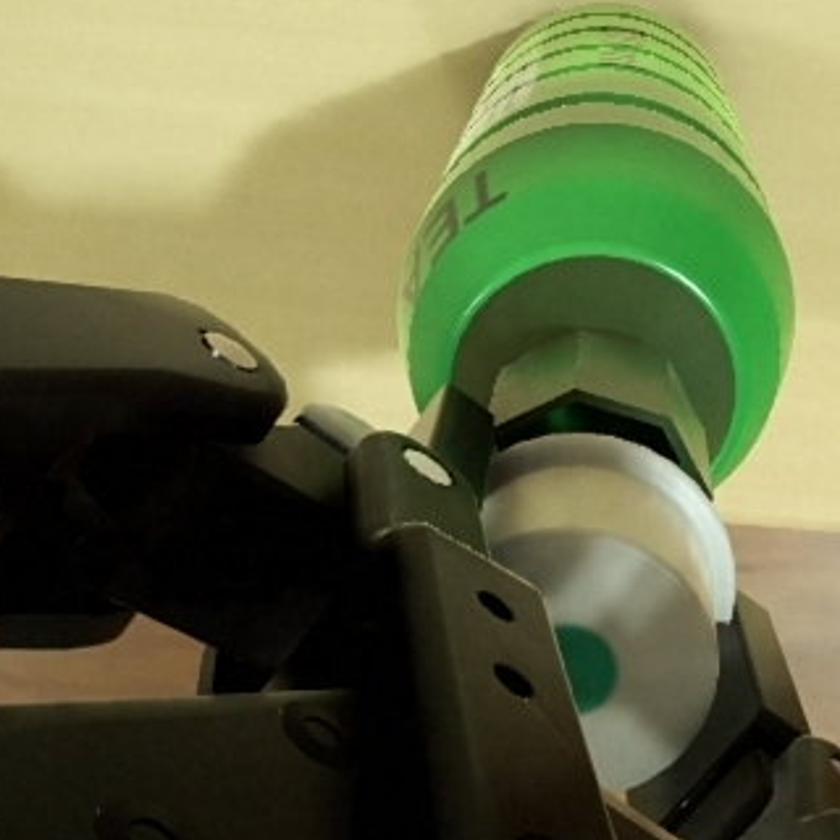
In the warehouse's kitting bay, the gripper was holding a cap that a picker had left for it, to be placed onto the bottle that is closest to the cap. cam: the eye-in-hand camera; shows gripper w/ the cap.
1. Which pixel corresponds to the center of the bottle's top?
[586, 507]

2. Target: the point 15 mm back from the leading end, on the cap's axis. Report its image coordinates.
[571, 635]

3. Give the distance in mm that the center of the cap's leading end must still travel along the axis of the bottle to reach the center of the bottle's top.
4.9 mm

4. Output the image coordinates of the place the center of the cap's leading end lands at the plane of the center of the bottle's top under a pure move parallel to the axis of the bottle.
[579, 561]

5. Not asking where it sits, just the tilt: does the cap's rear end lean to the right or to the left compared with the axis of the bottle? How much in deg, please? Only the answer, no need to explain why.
1° left

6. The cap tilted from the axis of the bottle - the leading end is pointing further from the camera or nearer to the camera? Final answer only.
Further

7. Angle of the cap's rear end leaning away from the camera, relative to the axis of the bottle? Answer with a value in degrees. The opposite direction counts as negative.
-7

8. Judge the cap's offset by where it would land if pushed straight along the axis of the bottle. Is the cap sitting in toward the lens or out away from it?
out

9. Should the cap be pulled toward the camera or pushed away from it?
pulled
